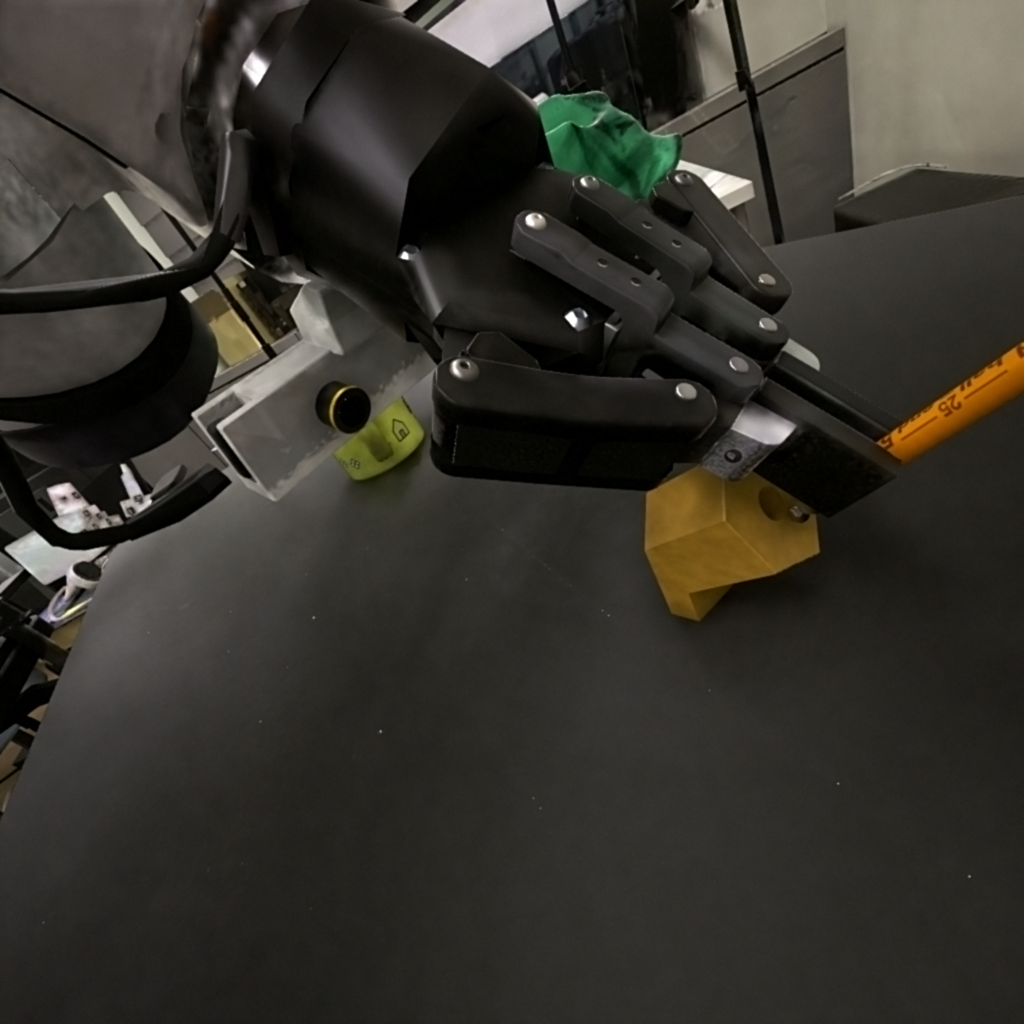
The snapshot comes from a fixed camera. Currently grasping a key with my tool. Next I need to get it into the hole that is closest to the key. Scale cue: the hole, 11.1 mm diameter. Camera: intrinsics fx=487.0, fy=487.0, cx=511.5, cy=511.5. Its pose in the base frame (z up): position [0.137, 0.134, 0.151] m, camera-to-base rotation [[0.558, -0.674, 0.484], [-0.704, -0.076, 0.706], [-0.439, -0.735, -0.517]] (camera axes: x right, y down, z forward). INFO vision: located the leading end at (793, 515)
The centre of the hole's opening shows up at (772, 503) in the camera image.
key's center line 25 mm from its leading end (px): (862, 470)
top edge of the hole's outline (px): (764, 486)
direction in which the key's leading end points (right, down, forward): [-0.21, 0.46, 0.86]
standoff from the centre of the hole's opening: 3 mm
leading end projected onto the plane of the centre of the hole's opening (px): (785, 518)
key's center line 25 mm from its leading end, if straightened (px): (881, 486)

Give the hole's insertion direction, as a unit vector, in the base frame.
[0.00, 0.87, -0.50]

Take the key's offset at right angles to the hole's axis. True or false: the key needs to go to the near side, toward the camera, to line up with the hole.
True

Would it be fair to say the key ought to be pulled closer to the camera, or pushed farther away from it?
pulled

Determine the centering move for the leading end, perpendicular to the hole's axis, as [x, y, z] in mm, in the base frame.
[0.3, 3.1, 5.4]

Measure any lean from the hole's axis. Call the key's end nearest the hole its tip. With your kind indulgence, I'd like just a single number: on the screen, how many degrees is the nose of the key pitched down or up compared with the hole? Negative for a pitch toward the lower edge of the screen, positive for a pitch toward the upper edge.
-12°

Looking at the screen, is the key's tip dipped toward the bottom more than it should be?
Yes

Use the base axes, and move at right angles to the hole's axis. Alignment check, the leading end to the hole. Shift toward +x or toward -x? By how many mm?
0 mm

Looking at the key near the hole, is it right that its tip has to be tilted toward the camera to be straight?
Yes

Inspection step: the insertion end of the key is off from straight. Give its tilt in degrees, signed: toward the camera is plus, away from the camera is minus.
-7°
